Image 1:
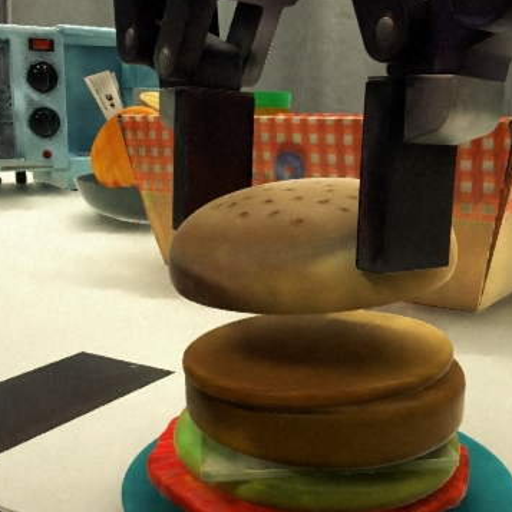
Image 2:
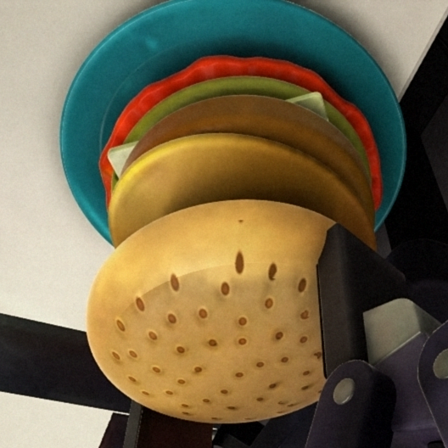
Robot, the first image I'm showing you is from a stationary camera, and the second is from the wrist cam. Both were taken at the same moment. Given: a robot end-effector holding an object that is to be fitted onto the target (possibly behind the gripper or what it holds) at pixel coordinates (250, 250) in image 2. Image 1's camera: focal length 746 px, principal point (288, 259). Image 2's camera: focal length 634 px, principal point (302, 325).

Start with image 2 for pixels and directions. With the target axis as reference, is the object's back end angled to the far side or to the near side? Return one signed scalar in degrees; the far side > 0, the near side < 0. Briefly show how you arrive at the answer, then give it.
If it were straight, the object would be seen about 46° from end-on
It's seen about 50° from end-on
Its back end leans 50 - 46 = 4° to the far side, so its leading end points to the near side
Answer: 4
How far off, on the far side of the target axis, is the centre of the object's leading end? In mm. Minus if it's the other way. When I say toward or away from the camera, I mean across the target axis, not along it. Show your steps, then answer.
Image 2: leading end at (237, 305), target at (250, 250)
Image 1: leading end at (312, 272), target at (323, 342)
Let g be the gap along the axis, d the offset away from image 2's camera, and s the offset to the right in image 2
s ≈ -3.3 mm
In image 2 it looks 13.3 mm out along the axis: 0.66 g + 0.75 d + 0.01 s = 13.3
In image 1 it looks 16.8 mm out along the axis: 0.96 g + 0.03 d - 0.29 s = 16.8
Solving: g = 16.4 mm, d = 3.3 mm
Answer: 3.3
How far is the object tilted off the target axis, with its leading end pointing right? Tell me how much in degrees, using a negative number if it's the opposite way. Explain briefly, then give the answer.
Leading end at (237, 305)
20 mm back along its center line: (245, 374)
If it were straight, that would be at (238, 371)
The difference has a component of 6.9 px right
At about 4.55 px/mm, that's 6.9 / 4.55 = 1.5 mm
Its back end leans asin(1.5 / 20) = 4° that way, so its leading end points left
Answer: -4
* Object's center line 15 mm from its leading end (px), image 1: (309, 211)
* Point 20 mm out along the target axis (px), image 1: (325, 261)
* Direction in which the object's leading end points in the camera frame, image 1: [0.06, 0.97, 0.25]
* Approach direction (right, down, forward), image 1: [-0.01, 0.98, 0.19]
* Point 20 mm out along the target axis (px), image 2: (251, 306)
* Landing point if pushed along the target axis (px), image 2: (237, 259)
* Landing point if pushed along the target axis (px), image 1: (311, 337)
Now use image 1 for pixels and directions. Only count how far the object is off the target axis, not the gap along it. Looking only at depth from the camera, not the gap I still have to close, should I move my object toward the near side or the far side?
Toward the near side.
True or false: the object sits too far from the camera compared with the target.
True
